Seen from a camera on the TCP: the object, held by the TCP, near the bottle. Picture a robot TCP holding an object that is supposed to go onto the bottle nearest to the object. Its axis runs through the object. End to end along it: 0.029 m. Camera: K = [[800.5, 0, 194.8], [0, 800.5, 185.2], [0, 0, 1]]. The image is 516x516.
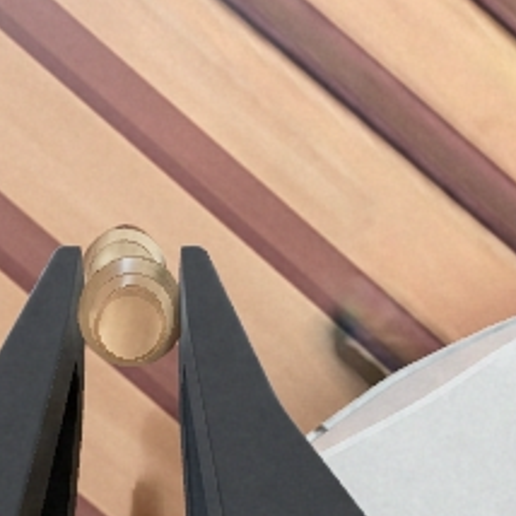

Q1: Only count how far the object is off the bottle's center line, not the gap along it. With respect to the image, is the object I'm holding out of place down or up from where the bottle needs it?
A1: down

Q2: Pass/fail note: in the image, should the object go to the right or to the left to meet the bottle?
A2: To the left
